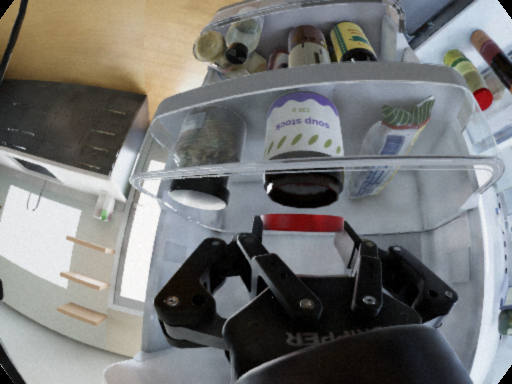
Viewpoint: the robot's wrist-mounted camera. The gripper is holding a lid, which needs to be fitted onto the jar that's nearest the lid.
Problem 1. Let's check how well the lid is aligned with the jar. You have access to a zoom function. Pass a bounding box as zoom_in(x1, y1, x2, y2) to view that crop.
zoom_in(240, 110, 360, 230)
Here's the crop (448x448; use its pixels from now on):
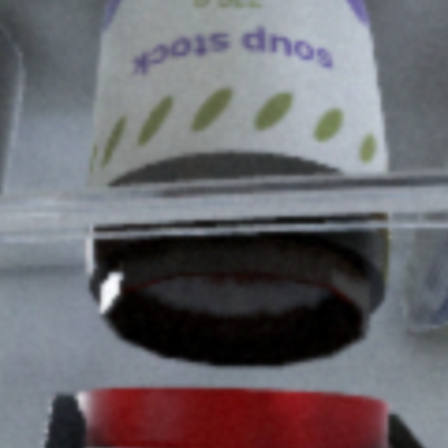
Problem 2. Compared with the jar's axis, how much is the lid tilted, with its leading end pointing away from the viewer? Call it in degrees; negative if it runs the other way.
-11.3
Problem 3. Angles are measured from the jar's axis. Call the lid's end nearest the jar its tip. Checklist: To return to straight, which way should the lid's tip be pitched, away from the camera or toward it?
The tip should be pitched 11.3° away from the camera.
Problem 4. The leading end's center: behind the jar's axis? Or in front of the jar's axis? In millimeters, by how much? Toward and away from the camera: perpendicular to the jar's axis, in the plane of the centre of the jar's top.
Hard to tell from this view: probably between 2.0 mm in front and 8.0 mm behind. A closer look or another angle would help.
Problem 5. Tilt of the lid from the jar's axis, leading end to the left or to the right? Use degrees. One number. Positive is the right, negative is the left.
-1.3
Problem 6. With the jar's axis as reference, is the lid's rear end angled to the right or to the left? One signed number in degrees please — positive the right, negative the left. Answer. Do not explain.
+1.3
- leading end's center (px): [232, 401]
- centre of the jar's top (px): [236, 328]
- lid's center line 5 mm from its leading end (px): [231, 425]
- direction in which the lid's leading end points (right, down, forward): [0.06, -0.98, 0.18]
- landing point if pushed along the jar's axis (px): [236, 328]
